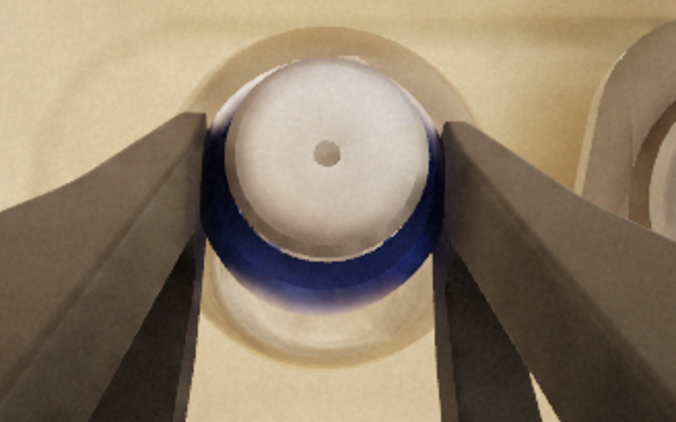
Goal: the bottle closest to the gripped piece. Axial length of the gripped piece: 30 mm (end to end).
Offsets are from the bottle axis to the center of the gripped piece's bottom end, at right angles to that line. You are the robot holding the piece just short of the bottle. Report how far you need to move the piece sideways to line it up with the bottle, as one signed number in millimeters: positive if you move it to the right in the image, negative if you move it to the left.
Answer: +1.6 mm
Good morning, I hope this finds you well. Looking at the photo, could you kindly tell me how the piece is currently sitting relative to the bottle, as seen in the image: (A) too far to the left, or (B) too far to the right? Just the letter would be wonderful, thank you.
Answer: A
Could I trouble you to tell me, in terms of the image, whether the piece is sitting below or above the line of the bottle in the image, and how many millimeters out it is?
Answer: Below, 10.2 mm
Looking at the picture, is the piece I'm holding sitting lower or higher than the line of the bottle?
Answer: lower
